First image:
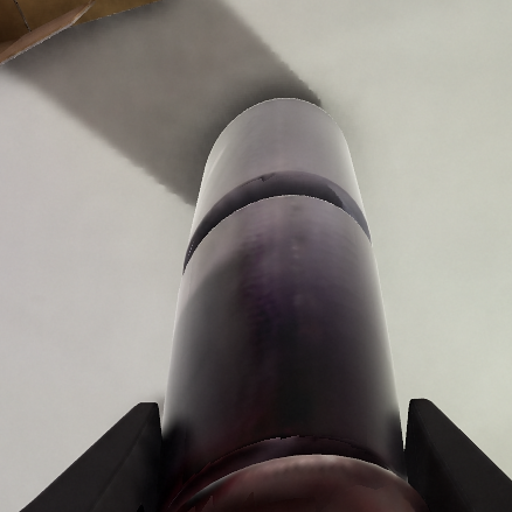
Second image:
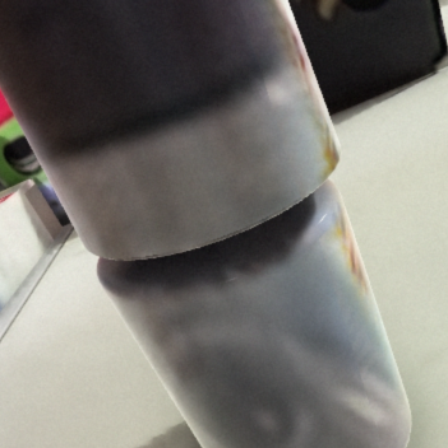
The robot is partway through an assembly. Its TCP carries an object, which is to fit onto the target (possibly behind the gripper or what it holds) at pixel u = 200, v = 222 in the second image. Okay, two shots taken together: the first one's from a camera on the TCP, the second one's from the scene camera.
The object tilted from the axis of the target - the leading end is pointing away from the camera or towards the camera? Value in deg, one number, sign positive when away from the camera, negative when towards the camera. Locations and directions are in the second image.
0.1
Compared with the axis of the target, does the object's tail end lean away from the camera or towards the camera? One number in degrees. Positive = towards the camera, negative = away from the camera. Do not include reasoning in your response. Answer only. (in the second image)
0.1
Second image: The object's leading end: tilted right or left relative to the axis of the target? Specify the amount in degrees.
Left, 0.7°
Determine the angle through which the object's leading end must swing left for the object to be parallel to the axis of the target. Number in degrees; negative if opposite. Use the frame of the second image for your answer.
-0.7
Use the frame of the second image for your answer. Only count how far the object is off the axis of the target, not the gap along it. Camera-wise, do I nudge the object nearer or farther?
farther
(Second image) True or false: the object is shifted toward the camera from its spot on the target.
True
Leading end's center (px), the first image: [277, 300]
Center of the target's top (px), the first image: [277, 279]
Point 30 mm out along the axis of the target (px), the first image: [278, 371]
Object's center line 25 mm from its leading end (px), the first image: [279, 382]
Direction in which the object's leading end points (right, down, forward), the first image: [-0.09, -0.49, 0.87]
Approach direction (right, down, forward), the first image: [-0.08, -0.48, 0.87]
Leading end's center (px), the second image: [196, 192]
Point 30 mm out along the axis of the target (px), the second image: [119, 55]
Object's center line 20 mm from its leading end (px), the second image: [144, 79]
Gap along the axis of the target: 5.4 mm
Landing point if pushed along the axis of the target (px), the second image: [209, 219]
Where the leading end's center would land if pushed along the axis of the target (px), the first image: [277, 286]
